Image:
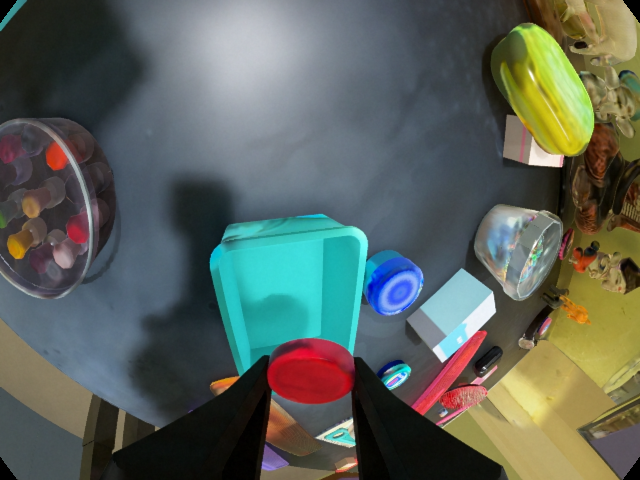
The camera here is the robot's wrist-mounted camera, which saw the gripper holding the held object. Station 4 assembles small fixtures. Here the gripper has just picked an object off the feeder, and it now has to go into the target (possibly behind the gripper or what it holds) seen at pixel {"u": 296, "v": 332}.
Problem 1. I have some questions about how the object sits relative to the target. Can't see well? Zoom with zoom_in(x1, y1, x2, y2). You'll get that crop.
zoom_in(80, 120, 440, 480)
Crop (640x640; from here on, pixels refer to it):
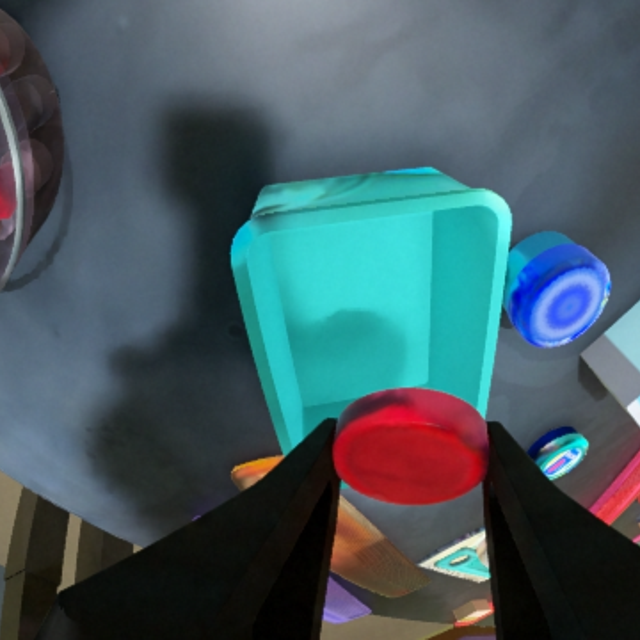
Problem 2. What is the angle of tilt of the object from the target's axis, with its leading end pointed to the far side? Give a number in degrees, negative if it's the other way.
4
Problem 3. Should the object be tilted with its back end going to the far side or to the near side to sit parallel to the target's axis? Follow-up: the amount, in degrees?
4° to the far side
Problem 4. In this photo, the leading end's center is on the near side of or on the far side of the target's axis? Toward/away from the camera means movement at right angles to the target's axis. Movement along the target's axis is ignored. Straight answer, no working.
Near side
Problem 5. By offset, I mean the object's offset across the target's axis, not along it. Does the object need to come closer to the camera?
No.
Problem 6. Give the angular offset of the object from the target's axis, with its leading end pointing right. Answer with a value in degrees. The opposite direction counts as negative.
18
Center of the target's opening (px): (384, 377)
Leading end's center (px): (411, 436)
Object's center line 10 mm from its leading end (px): (410, 470)
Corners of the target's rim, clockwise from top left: (241, 234), (500, 201), (470, 452), (305, 490)
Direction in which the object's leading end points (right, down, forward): [0.00, -0.44, 0.90]
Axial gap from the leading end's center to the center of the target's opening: 2.7 cm
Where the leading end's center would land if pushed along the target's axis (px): (382, 362)
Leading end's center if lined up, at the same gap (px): (413, 450)
